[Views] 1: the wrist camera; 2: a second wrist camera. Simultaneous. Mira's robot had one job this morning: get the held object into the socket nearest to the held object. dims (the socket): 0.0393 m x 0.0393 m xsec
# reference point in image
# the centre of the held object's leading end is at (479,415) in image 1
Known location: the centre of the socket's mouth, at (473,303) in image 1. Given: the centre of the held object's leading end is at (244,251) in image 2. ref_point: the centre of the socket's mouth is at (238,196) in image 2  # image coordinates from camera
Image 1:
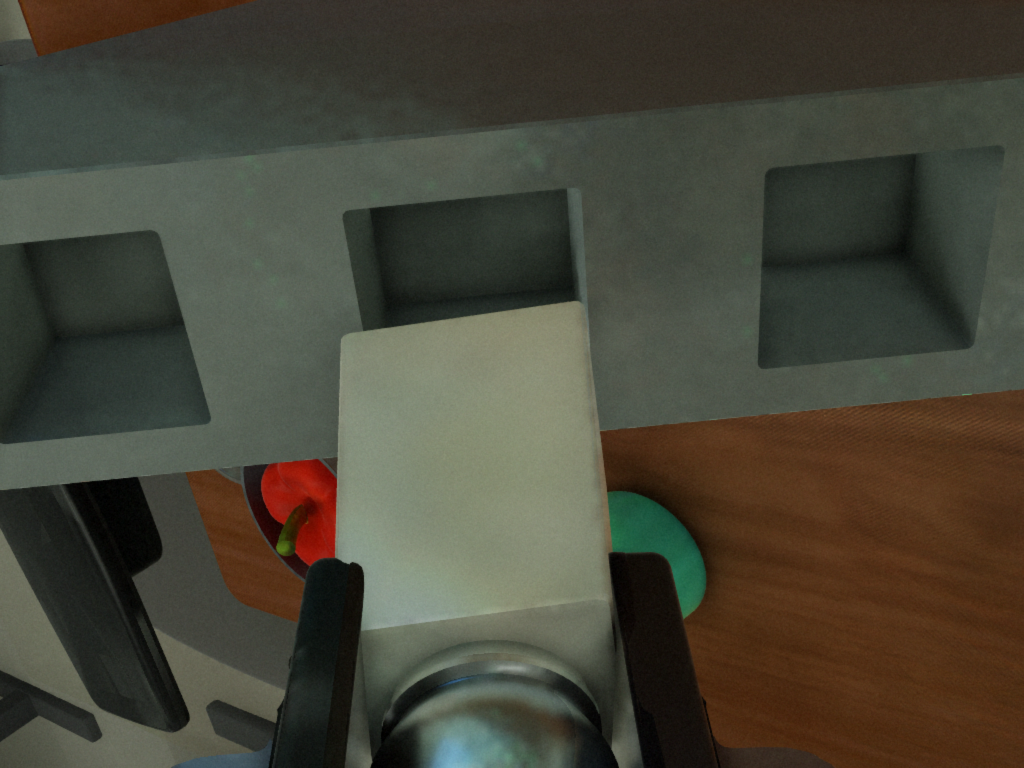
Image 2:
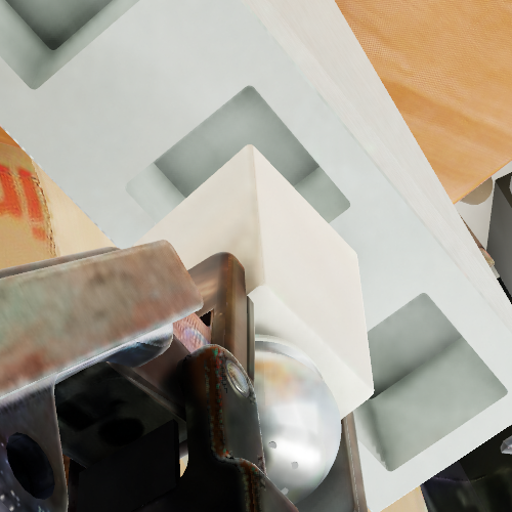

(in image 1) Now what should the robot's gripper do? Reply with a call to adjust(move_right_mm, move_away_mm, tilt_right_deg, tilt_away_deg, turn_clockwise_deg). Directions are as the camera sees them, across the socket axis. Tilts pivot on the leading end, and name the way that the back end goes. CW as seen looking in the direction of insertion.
adjust(-0.2, -0.2, 0, 1, 3)
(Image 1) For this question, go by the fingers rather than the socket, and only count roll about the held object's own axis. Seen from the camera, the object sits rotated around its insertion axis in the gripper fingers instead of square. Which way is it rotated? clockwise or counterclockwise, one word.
counterclockwise
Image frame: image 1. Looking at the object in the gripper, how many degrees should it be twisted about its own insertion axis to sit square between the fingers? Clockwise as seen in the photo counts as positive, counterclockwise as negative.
8°
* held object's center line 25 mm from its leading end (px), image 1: (483,523)
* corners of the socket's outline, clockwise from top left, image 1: (341,210), (580,186), (592,386), (377,407)
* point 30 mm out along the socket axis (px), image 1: (477,401)
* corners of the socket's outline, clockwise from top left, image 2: (122,187), (250,82), (352,205), (227,299)
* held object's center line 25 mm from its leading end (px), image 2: (248,304)
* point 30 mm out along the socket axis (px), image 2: (243,246)
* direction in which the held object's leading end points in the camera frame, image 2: [-0.03, -0.44, 0.90]
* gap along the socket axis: 33 mm
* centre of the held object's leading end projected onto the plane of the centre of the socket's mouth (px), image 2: (238,194)
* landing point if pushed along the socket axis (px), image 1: (474,304)
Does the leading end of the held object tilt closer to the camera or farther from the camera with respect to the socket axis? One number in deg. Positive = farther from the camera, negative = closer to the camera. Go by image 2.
-1
